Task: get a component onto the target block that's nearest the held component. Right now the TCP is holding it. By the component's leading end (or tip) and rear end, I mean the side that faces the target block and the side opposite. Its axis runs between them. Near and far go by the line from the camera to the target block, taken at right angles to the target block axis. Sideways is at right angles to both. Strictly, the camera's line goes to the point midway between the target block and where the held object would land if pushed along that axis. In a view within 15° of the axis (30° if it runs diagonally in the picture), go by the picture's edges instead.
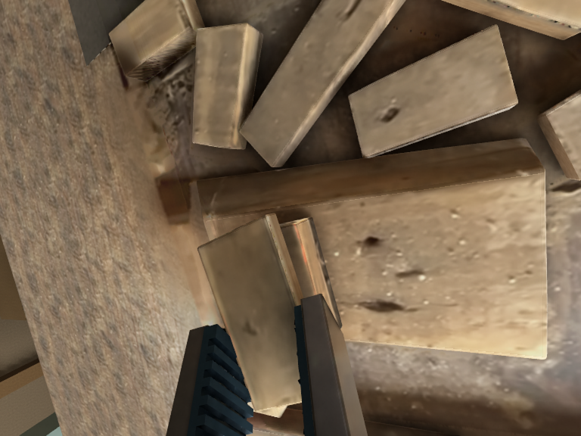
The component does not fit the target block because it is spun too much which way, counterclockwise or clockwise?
counterclockwise
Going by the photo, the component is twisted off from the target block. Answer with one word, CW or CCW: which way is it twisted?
CCW
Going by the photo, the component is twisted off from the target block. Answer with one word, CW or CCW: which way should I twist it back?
CW
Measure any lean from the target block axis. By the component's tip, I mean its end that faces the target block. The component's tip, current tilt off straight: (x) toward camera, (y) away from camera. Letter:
y
